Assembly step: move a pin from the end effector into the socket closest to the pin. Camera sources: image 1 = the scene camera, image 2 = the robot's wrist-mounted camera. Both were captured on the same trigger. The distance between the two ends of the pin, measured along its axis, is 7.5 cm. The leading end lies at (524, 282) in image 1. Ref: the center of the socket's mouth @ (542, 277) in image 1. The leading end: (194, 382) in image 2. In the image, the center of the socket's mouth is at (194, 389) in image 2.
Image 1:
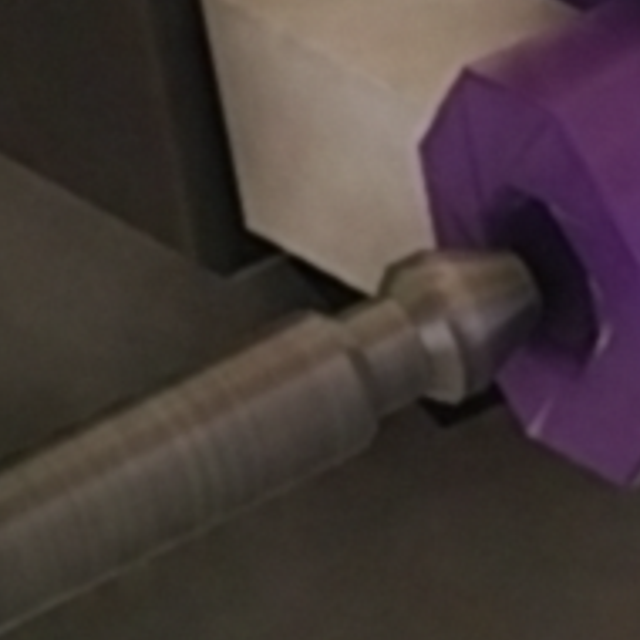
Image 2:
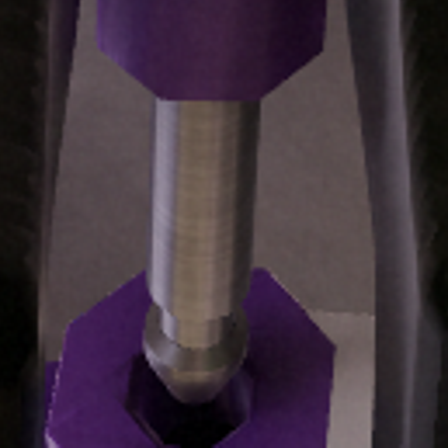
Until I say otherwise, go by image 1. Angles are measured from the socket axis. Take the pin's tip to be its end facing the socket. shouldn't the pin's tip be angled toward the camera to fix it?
no
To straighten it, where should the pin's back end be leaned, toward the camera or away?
It should be leaned toward the camera.
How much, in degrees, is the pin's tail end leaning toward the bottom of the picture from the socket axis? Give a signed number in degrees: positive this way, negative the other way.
1
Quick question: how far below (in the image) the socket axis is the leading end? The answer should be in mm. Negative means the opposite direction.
-0.2
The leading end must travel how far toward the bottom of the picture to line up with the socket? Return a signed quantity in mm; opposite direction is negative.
0.2
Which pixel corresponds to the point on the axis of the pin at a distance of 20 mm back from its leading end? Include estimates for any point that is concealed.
(196, 446)
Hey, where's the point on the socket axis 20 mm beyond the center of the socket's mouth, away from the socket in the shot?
(226, 430)
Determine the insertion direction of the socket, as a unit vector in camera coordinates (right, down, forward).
[0.82, -0.36, 0.45]
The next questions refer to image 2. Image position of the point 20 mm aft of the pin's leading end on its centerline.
(201, 198)
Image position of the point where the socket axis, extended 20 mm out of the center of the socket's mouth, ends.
(176, 218)
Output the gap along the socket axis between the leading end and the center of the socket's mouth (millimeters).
1.1
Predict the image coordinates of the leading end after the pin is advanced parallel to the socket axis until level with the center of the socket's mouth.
(195, 391)
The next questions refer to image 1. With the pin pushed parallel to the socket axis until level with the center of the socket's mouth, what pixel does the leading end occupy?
(541, 274)
